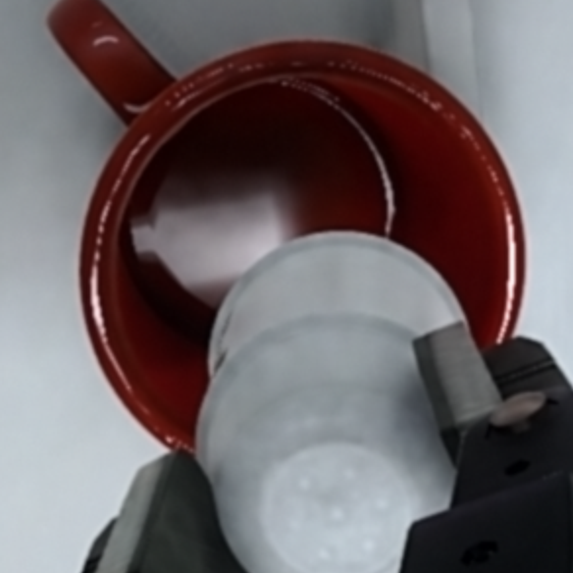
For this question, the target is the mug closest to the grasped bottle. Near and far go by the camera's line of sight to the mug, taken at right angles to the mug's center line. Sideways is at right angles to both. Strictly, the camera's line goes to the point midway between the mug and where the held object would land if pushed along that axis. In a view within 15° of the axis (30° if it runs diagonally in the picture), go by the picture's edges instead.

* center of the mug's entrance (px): [313, 284]
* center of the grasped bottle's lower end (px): [341, 363]
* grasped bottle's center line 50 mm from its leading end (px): [338, 457]
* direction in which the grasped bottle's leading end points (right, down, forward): [-0.01, -0.35, 0.94]
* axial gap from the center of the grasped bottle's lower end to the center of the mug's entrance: 3.7 cm
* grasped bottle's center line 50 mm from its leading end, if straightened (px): [402, 471]
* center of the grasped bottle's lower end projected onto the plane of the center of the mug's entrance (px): [311, 310]
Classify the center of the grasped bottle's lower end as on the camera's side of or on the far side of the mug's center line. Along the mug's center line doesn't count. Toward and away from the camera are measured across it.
far side
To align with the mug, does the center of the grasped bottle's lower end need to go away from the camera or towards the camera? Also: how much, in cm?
towards, 0.4 cm
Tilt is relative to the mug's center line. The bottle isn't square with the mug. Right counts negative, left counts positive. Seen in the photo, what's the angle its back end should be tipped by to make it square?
-7°
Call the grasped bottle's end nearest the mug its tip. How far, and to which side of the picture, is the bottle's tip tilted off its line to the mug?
7° to the right
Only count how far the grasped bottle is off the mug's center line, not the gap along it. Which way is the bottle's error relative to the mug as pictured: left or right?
Left
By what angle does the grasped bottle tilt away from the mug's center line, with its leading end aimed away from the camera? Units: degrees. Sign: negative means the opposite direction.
+7
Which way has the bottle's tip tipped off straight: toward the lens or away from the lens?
Away from the lens, by 7°.
